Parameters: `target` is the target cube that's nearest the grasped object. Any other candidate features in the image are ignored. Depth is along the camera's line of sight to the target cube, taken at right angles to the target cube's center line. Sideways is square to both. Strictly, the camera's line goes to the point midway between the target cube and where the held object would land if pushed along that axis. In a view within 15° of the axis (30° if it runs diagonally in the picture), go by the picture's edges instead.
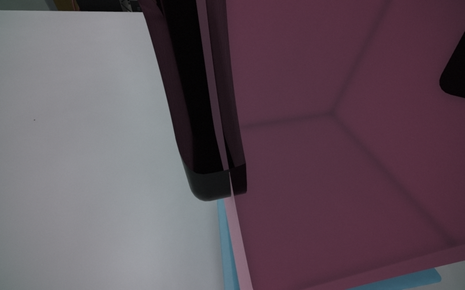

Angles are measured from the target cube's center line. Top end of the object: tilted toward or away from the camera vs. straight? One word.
toward

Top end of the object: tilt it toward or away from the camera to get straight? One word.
away

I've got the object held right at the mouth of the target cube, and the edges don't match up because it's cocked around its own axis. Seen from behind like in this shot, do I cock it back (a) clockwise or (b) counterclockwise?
a

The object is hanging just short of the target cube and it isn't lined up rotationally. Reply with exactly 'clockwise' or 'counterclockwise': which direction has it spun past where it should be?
counterclockwise

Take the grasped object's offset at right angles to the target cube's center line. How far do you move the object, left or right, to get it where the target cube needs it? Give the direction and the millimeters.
4.0 mm right

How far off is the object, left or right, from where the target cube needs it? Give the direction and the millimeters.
4.0 mm left

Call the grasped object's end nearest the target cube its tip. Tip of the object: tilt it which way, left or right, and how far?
2.0° to the left

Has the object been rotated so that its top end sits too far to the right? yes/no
no

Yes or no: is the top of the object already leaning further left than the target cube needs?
yes

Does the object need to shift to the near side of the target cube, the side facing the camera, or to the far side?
near

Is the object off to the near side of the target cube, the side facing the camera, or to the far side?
far

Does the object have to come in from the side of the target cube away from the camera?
Yes
